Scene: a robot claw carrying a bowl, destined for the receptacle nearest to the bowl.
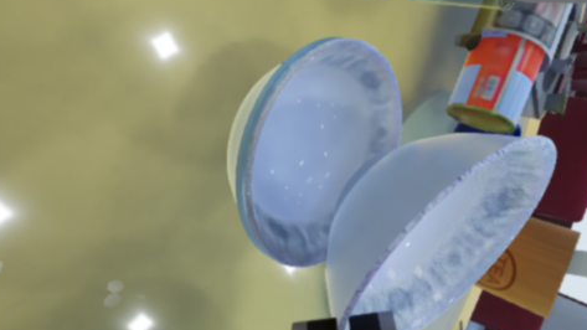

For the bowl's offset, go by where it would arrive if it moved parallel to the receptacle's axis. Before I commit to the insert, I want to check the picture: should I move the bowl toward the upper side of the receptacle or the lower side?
Move it toward the upper side in the picture.
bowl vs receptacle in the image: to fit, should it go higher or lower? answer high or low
high
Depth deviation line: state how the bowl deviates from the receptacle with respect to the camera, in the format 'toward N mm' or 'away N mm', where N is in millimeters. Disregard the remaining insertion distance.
away 2.7 mm
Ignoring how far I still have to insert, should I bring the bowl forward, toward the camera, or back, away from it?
I should bring it forward.
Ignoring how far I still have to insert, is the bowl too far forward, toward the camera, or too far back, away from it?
It's too far back.
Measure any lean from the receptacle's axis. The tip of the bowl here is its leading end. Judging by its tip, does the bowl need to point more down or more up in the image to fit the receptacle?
down
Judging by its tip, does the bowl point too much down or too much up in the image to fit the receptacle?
up
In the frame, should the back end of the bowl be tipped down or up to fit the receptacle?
up
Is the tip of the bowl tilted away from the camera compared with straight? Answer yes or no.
yes
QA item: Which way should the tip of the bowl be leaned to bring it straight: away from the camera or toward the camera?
The tip should be leaned 4.9° toward the camera.
